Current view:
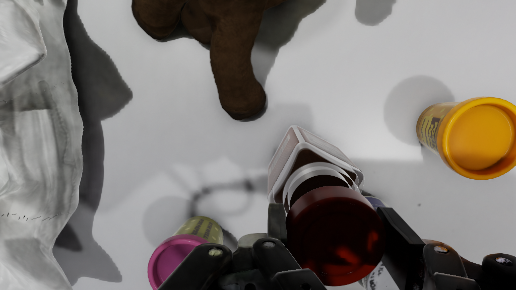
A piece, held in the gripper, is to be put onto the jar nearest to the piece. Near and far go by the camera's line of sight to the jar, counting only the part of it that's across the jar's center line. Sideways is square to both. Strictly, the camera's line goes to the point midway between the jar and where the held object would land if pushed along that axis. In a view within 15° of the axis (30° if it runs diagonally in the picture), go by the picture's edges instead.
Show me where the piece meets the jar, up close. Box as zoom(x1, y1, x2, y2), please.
zoom(270, 120, 440, 290)
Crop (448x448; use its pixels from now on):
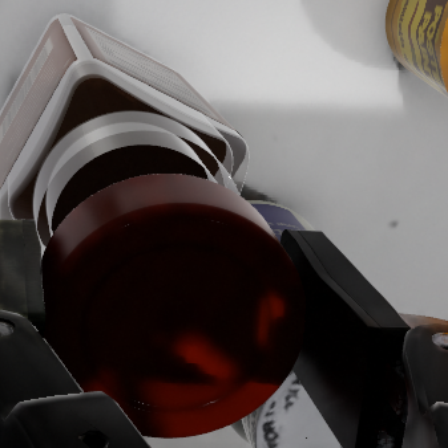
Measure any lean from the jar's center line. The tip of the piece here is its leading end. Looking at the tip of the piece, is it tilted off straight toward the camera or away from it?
Toward
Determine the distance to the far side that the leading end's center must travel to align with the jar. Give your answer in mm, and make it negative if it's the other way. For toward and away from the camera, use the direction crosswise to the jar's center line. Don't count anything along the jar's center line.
-9.1
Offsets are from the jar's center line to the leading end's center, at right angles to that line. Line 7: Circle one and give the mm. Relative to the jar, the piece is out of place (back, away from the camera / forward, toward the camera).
Back, away from the camera, 9.1 mm
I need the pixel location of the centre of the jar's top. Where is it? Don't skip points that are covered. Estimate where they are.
[140, 231]
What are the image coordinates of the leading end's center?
[159, 287]
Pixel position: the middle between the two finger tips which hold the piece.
[152, 266]
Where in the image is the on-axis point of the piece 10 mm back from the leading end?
[170, 316]
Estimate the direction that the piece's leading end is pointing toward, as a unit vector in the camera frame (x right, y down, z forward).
[0.01, -0.26, 0.96]
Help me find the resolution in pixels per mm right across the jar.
5.5
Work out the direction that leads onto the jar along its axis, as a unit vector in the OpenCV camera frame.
[0.03, -0.19, 0.98]
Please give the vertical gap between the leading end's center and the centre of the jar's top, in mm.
4.7 mm
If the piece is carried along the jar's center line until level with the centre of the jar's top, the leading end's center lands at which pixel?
[155, 276]
